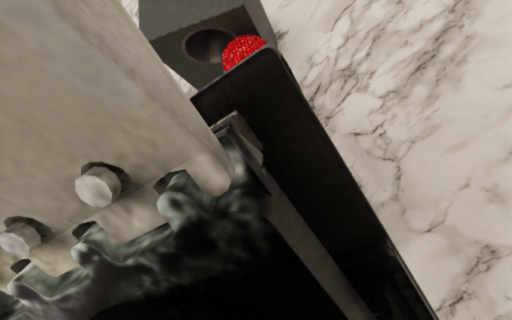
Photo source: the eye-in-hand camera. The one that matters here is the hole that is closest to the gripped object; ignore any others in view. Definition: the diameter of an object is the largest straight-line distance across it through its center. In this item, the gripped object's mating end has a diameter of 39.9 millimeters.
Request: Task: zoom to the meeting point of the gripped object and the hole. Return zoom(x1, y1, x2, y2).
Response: zoom(140, 0, 350, 210)
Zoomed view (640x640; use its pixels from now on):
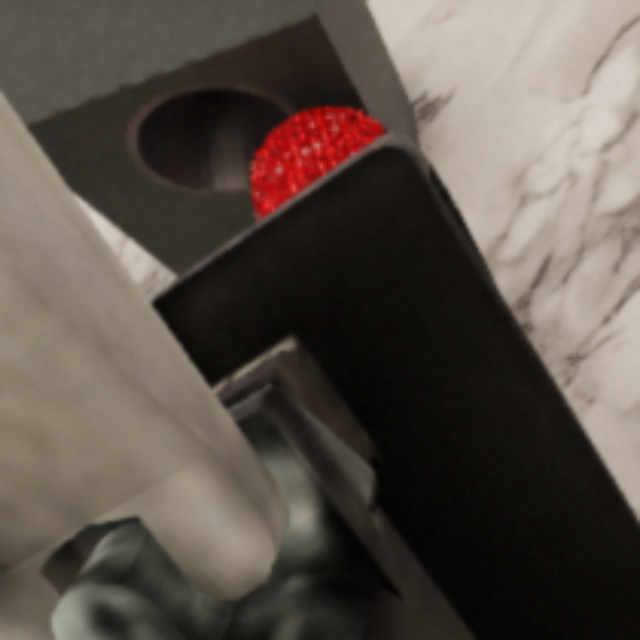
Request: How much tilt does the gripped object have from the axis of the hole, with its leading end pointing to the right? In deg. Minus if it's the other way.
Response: -5
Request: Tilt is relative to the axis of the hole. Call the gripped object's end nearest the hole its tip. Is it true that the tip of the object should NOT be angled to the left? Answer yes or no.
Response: yes
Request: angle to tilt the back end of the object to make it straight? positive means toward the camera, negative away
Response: -18°
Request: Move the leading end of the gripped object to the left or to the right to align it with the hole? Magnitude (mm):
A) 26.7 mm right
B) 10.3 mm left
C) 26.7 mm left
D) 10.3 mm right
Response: C
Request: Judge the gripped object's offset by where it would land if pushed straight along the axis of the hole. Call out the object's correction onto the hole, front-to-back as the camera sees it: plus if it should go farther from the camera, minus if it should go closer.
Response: +2.2 mm
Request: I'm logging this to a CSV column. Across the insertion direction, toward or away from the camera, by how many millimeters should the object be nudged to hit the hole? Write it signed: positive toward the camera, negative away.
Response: -2.2
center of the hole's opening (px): [218, 144]
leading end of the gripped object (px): [322, 168]
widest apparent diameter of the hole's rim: 160 px
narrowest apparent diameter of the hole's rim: 101 px
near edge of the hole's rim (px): [207, 89]
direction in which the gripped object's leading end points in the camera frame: [-0.20, -0.83, 0.51]
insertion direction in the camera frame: [-0.12, -0.96, 0.24]
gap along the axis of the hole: 11.9 mm
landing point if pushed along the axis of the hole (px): [317, 129]
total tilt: 18°
